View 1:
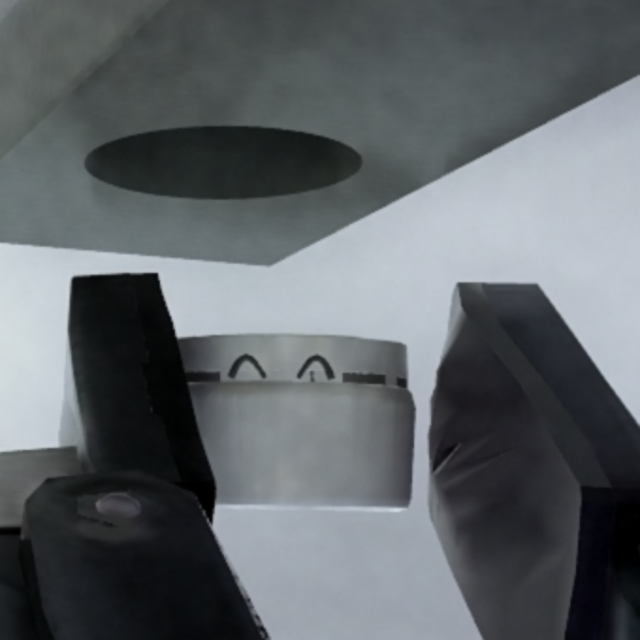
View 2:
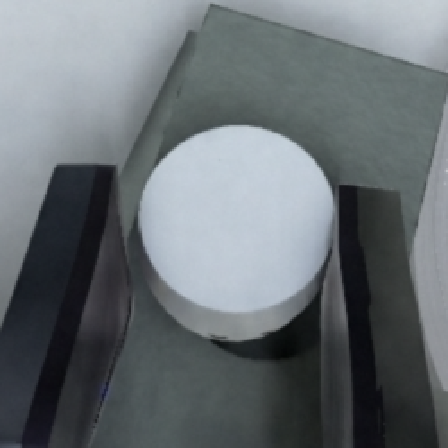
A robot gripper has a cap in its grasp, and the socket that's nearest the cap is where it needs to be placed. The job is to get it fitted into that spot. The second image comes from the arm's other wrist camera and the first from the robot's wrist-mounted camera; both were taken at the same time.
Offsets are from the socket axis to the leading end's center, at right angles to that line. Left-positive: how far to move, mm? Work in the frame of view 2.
-4.6 mm
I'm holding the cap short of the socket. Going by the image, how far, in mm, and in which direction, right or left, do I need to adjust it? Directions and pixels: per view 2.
4.6 mm, right
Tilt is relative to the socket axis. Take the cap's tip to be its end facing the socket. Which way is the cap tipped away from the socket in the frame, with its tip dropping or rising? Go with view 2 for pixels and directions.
dropping
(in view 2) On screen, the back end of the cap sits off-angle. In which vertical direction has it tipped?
Up
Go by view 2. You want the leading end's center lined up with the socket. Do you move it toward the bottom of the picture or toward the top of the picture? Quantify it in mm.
1.2 mm up
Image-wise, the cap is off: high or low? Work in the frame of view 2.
Low
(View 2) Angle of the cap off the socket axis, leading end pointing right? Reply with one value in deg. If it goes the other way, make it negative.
0.6
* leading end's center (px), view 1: (278, 344)
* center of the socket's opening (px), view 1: (221, 164)
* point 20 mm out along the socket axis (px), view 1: (220, 398)
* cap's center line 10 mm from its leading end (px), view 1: (277, 465)
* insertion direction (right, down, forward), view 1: [0.03, -0.98, 0.18]
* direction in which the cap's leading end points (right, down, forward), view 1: [0.02, -1.00, 0.07]
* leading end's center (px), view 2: (235, 253)
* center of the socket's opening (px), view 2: (266, 269)
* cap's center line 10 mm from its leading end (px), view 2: (237, 224)
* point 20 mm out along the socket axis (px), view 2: (277, 235)
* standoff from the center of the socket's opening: 15.5 mm
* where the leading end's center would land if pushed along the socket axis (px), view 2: (231, 277)
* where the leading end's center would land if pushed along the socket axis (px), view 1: (279, 162)
